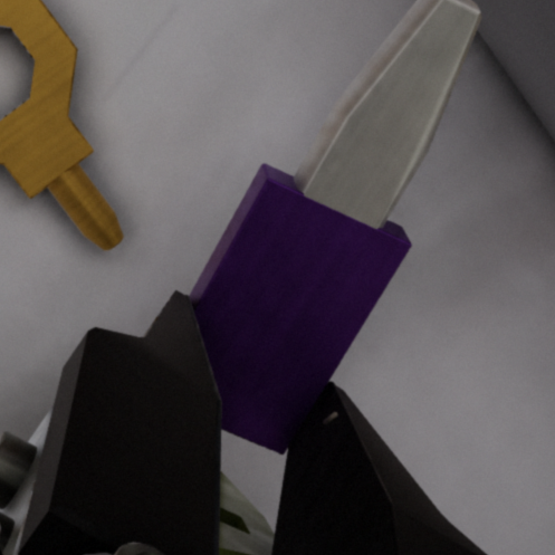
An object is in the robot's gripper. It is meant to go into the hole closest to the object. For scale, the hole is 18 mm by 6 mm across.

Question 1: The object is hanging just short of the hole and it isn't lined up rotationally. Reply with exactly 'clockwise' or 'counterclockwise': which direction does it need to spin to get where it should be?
clockwise
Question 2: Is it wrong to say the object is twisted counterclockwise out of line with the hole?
No
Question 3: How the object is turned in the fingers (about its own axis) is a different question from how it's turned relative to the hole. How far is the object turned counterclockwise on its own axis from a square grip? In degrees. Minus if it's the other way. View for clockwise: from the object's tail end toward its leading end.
6
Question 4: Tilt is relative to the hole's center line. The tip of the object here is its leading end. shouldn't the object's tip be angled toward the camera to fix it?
yes
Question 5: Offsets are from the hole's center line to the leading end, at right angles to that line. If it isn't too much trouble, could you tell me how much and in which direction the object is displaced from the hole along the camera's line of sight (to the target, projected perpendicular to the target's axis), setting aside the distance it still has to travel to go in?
4.1 mm away from the camera
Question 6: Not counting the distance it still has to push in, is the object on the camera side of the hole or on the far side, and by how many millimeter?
On the far side, 4.1 mm.
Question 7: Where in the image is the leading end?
(213, 416)
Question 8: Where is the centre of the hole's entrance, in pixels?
(172, 493)
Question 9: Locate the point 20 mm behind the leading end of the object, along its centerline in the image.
(300, 266)
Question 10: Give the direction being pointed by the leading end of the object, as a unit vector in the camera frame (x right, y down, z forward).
[-0.43, 0.83, 0.34]
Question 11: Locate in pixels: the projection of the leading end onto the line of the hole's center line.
(207, 420)
